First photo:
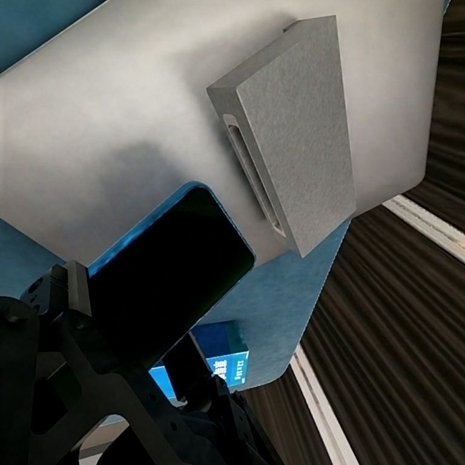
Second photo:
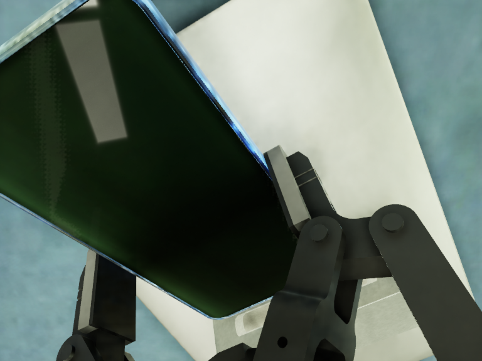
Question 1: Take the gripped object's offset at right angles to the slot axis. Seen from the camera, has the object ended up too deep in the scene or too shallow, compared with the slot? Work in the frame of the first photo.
Too deep

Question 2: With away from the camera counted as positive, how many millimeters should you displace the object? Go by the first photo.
-2.6 mm

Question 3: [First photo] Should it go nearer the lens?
Yes

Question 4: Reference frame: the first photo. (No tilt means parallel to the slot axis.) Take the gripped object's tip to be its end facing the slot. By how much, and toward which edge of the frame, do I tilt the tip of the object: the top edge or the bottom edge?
3° toward the bottom edge

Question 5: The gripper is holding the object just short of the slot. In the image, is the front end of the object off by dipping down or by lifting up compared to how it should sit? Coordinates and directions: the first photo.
up

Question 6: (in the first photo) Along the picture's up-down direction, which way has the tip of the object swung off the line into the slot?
Upward

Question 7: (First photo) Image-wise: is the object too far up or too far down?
Too far down

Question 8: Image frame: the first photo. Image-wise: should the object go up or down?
Up
